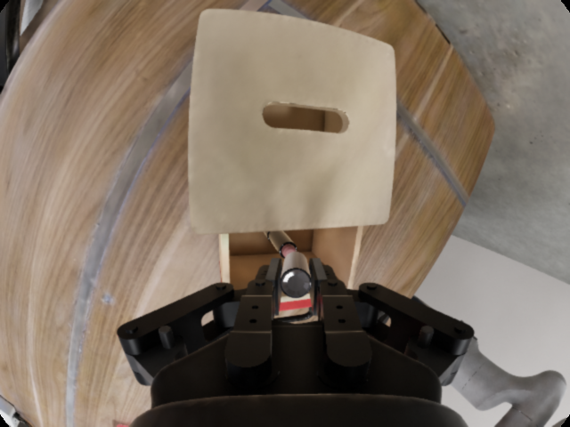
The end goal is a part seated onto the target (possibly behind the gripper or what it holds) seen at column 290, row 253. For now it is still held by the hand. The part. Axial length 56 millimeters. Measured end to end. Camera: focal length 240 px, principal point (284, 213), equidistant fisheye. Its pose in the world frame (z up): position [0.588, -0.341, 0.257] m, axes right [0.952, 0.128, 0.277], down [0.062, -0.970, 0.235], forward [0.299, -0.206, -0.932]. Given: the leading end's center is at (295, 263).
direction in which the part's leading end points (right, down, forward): [0.04, 0.00, 1.00]
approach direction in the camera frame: [-0.28, -0.23, 0.93]
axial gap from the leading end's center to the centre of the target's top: 13 mm
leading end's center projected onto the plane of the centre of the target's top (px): (290, 256)
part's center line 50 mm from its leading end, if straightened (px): (321, 296)
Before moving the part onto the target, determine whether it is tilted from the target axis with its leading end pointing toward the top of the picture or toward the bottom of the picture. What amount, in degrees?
down, 14°
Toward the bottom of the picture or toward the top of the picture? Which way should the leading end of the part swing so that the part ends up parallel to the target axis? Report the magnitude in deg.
up, 14°
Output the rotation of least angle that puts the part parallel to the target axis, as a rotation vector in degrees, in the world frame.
[12, 20, 0]
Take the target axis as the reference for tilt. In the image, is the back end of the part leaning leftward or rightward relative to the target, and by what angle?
Leftward, 18°
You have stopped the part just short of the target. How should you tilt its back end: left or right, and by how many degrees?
Right, 18°
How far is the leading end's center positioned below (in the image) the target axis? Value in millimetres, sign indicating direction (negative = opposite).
3
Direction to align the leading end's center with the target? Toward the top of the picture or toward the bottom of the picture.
up
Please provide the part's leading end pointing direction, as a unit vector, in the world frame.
[0.33, -0.20, -0.92]
